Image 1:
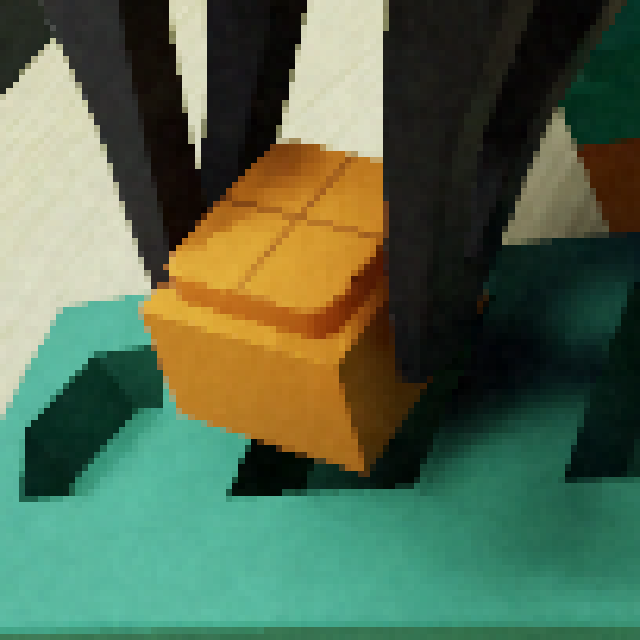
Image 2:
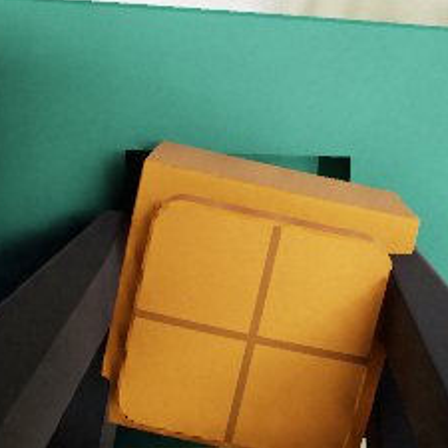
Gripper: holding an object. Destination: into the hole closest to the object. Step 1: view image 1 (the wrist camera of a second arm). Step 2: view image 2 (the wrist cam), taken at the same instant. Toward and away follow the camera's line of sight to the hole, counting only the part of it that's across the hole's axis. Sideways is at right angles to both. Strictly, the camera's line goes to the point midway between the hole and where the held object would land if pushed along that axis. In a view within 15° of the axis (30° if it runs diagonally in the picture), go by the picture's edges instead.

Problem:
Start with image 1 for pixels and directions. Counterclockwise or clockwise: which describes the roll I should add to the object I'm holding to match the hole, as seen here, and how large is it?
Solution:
Counterclockwise, 10°.
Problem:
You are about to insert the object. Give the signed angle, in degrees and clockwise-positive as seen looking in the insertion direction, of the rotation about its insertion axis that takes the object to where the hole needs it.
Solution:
-10°
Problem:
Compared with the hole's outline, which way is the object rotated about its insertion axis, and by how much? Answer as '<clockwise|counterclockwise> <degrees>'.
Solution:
clockwise 10
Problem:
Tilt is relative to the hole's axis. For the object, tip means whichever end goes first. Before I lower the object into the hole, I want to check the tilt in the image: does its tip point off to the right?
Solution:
No
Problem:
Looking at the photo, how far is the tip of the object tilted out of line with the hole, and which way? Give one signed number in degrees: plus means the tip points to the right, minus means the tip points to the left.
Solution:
-13°
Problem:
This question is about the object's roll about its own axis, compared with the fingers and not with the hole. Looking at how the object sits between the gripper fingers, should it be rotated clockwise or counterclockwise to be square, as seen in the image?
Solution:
Counterclockwise
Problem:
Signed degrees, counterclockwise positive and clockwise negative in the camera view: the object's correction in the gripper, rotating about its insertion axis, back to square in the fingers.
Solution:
10°
